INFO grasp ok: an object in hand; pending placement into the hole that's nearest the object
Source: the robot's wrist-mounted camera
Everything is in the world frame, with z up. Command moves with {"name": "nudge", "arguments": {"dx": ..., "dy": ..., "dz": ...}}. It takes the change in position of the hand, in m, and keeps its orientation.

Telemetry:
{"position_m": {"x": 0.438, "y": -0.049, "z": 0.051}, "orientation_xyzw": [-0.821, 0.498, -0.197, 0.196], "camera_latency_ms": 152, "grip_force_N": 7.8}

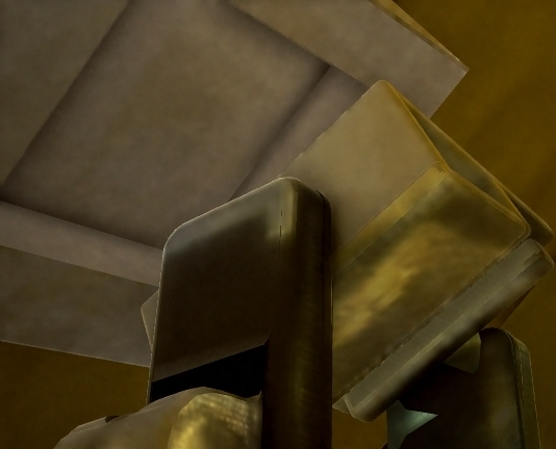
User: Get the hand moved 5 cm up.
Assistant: {"name": "nudge", "arguments": {"dx": 0.000, "dy": 0.000, "dz": 0.050}}
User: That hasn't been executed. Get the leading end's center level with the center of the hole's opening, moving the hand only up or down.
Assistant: {"name": "nudge", "arguments": {"dx": 0.000, "dy": 0.000, "dz": -0.024}}
